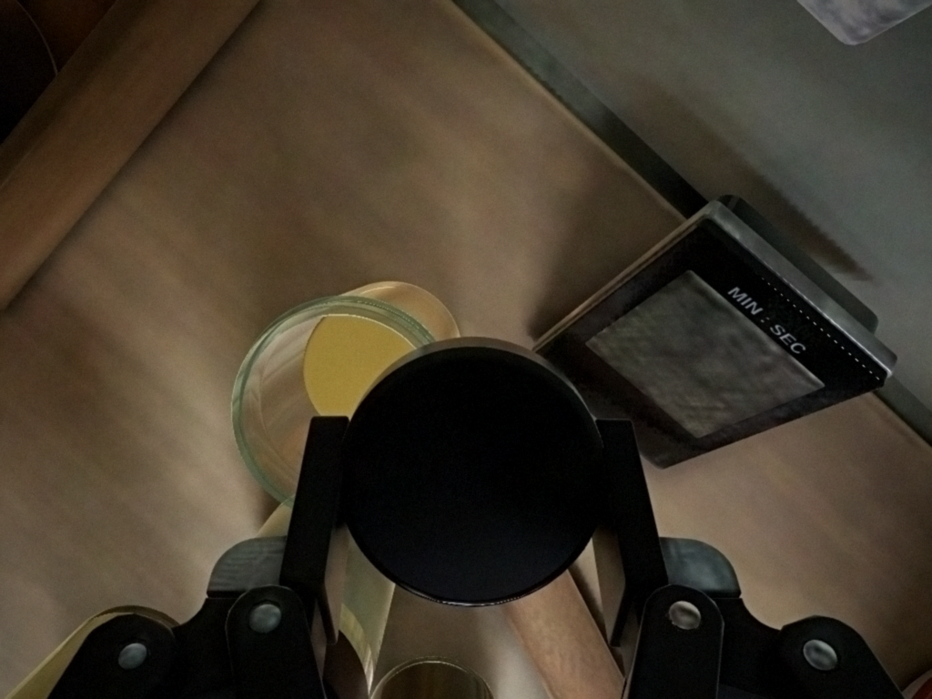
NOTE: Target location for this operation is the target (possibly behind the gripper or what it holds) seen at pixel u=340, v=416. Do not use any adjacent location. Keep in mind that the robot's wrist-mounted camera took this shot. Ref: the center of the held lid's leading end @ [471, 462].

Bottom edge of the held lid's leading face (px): [471, 582]
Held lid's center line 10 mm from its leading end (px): [472, 477]
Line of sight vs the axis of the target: 15°
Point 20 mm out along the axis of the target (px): [322, 439]
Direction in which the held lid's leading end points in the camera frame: [0.00, -0.15, 0.99]
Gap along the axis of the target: 4.6 mm
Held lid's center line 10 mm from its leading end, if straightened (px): [471, 476]
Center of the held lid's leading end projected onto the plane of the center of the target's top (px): [471, 456]
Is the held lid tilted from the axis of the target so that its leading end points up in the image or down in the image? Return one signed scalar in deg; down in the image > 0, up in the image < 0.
-1
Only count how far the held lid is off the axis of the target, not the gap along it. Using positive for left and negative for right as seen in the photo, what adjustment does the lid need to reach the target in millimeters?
+26.9 mm
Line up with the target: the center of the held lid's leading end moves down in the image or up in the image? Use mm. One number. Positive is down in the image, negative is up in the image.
-8.3
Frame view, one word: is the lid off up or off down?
down
